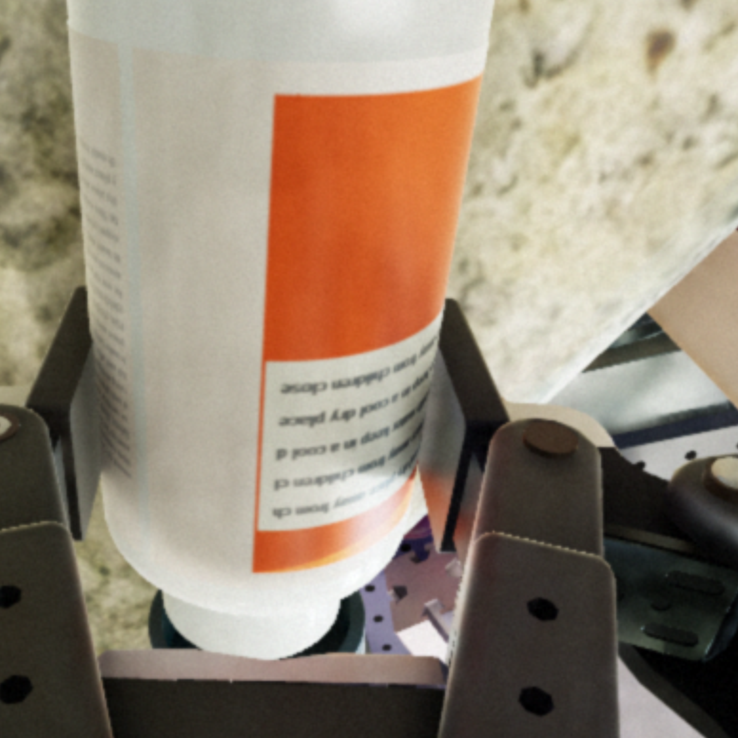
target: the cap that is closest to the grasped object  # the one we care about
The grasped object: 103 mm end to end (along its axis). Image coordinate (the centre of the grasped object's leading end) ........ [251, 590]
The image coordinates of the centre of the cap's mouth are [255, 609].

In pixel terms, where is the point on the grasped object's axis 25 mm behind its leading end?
[256, 478]

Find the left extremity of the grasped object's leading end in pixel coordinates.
[162, 591]

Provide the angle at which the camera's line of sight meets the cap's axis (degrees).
43

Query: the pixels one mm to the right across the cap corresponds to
5.4

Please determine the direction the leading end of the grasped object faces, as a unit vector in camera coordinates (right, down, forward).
[-0.04, 0.86, 0.51]

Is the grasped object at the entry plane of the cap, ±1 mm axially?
No

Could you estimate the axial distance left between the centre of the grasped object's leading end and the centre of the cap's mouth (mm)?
6

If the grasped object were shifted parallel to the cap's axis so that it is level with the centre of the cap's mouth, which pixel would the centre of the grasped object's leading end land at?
[253, 613]

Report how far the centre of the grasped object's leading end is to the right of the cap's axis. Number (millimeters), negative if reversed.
-1

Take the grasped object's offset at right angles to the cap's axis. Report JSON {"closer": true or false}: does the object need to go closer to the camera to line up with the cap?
{"closer": false}

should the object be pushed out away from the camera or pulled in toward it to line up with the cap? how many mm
pushed out away from the camera, 1 mm

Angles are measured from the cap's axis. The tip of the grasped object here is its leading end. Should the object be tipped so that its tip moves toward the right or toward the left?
Its tip should move toward the right.
